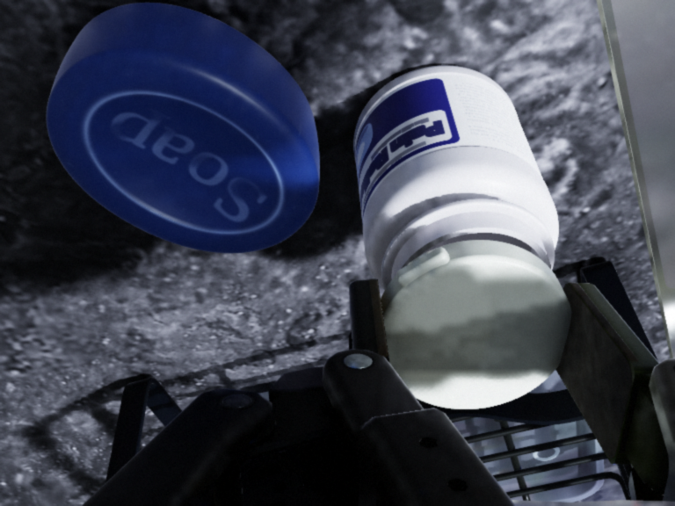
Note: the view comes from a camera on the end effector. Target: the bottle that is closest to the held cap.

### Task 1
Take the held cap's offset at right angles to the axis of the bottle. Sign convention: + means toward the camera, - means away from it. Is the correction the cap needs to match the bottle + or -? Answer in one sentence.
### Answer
The correction is +.
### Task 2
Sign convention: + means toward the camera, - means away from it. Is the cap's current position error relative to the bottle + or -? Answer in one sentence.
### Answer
The error is -.
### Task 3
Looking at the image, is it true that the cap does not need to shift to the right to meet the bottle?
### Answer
No
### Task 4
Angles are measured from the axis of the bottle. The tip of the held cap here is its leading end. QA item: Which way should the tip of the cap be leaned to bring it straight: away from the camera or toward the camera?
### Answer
The tip should be leaned 10° toward the camera.
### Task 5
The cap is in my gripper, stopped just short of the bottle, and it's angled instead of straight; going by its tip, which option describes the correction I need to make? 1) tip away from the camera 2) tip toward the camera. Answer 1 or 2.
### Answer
2
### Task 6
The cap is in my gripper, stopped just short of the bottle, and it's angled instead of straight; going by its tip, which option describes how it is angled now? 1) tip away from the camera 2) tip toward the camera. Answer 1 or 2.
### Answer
1
